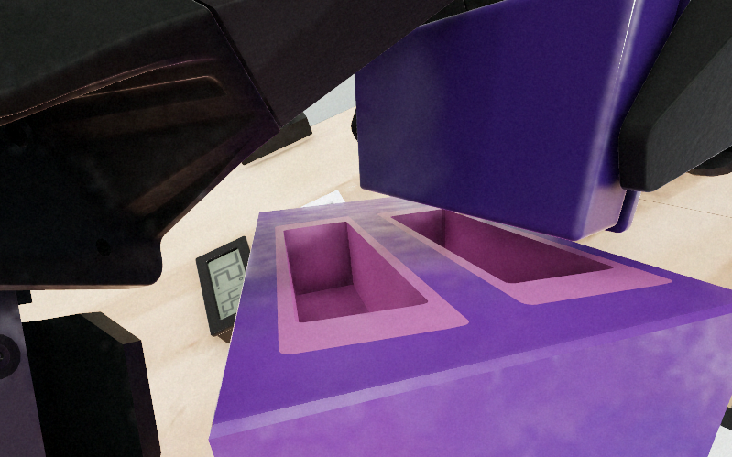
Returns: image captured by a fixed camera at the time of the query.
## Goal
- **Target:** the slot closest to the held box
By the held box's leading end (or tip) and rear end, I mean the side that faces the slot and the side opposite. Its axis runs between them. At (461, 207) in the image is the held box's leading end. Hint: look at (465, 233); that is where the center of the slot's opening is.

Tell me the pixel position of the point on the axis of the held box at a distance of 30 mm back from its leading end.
(475, 32)
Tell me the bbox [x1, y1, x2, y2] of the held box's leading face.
[357, 185, 630, 253]
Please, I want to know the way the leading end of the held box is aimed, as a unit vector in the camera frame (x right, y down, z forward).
[0.03, 0.89, 0.45]
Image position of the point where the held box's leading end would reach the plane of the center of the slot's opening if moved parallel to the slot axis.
(461, 237)
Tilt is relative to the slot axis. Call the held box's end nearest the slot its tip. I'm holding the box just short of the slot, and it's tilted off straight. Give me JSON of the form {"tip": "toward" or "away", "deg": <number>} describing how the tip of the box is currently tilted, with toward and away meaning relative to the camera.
{"tip": "away", "deg": 3}
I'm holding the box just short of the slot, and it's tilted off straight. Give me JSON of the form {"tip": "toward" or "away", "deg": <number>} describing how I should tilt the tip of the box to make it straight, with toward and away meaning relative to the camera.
{"tip": "toward", "deg": 3}
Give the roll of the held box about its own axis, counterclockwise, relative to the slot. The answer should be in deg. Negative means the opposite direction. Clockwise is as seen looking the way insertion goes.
20
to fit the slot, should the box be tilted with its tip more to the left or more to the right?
right
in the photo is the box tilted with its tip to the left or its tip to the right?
left
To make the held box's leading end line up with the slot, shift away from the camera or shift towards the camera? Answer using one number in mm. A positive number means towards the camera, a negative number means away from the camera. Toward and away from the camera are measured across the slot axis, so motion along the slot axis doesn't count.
-2.9
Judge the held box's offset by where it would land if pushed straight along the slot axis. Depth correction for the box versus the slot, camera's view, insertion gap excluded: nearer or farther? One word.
farther
